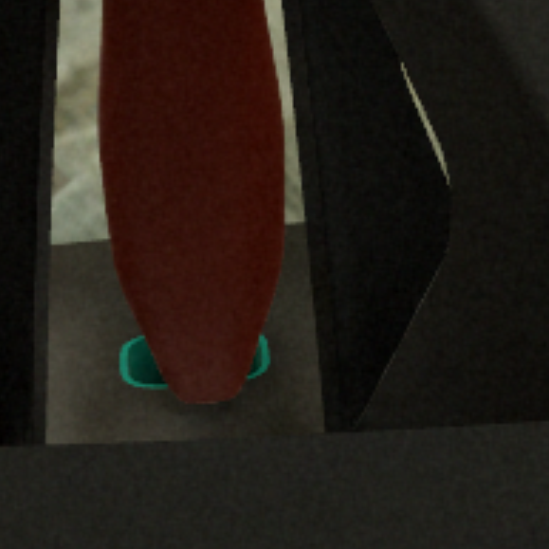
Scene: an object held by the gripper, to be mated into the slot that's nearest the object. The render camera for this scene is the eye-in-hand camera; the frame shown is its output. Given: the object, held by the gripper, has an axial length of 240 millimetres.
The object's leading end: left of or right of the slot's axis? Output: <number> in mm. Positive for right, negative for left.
1.7
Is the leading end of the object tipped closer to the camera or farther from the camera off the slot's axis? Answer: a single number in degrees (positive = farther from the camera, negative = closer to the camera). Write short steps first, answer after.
If it were straight, the object would be seen about 38° from end-on
It's seen about 30° from end-on
Its back end leans 38 - 30 = 8° closer to the camera, so its leading end points farther from the camera
=> 8
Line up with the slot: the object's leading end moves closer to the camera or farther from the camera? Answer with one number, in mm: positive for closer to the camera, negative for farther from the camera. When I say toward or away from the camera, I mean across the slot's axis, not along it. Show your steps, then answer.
Leading end at (207, 395), slot at (194, 357)
Gap along the axis ≈ 3.2 mm
Pushed straight in, it lands at (208, 407)
Its miss has a component of 51.0 px closer to the camera
Scale that way ≈ 4.55 px/mm
Offset = 51.0 / 4.55 = 11.2 mm
=> -11.2
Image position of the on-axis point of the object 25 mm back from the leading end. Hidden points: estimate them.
(202, 310)
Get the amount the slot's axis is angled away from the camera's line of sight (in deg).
40
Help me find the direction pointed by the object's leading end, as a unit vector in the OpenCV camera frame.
[0.03, 0.56, 0.83]
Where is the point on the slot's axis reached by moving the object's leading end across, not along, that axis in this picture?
(193, 345)
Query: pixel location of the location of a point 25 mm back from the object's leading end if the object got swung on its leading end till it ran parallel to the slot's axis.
(199, 291)
